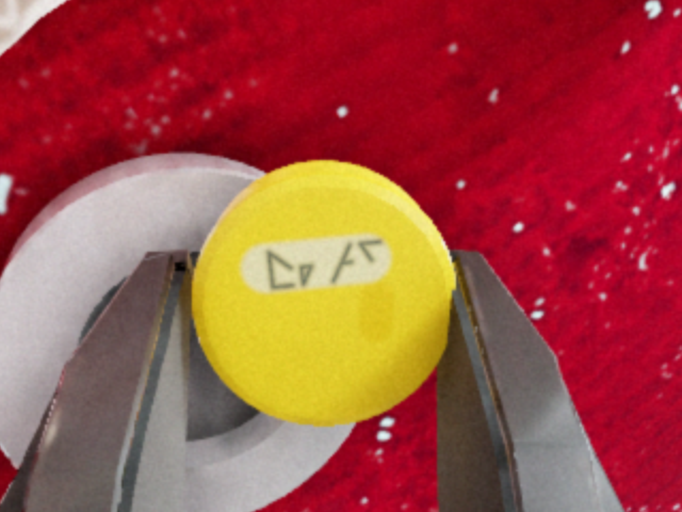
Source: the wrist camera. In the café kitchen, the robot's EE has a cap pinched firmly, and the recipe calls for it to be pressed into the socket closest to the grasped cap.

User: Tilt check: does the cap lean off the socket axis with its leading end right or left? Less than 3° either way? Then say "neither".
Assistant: Right
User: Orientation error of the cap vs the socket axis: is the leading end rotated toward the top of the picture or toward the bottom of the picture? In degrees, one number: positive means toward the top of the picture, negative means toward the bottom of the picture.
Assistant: -3.6
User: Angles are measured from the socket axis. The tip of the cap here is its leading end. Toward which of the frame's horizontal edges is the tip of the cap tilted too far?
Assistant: Toward the bottom edge
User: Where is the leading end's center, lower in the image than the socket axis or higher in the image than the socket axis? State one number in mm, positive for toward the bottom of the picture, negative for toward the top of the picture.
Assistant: -12.5
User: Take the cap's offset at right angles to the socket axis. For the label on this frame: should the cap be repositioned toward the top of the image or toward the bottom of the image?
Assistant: Bottom
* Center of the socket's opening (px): (201, 364)
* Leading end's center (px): (324, 281)
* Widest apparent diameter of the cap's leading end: 238 px
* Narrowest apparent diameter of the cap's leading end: 229 px
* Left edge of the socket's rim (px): (75, 384)
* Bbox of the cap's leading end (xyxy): [203, 161, 440, 391]
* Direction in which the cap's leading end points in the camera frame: [-0.10, -0.26, 0.96]
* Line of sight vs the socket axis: 25.4°
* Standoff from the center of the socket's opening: 7.5 mm
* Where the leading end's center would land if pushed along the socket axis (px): (308, 265)
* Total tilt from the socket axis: 16.4°
